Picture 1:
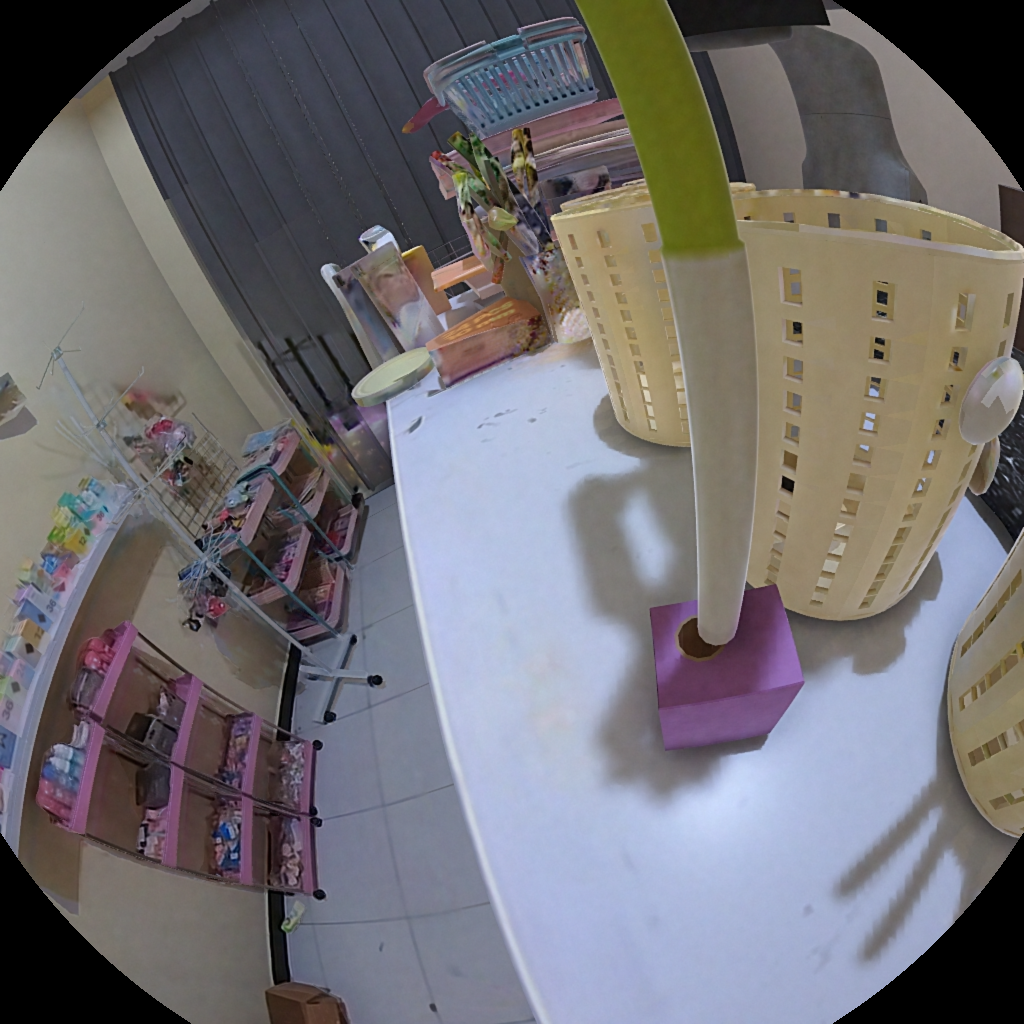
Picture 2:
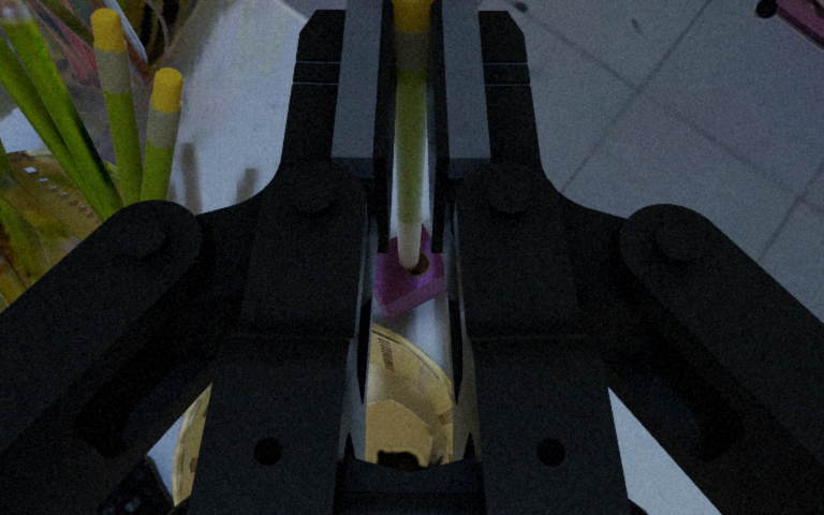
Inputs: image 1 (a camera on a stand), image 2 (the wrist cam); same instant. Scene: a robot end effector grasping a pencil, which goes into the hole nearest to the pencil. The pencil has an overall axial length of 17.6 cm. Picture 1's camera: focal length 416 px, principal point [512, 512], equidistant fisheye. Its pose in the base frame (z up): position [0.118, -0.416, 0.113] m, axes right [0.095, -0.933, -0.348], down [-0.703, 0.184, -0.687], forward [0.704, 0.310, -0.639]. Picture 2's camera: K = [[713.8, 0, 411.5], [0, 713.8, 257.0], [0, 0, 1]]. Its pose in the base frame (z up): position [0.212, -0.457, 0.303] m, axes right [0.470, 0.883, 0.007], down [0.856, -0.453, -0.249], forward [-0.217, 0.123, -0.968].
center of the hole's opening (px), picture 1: [700, 636]
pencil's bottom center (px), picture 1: [716, 631]
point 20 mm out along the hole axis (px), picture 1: [702, 578]
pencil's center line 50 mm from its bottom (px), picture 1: [720, 373]
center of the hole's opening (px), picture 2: [417, 263]
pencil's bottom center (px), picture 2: [408, 260]
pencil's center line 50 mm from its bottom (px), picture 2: [409, 224]
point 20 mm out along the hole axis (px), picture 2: [417, 250]
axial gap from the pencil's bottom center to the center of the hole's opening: 4.6 mm
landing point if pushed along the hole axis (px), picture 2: [408, 262]
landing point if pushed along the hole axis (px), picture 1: [715, 642]

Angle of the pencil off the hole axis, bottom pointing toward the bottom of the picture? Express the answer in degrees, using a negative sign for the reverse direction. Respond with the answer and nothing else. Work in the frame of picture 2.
-2

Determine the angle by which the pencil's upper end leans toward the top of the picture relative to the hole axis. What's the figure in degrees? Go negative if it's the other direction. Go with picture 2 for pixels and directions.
-2

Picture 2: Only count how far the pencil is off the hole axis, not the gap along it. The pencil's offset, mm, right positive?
-3.2 mm
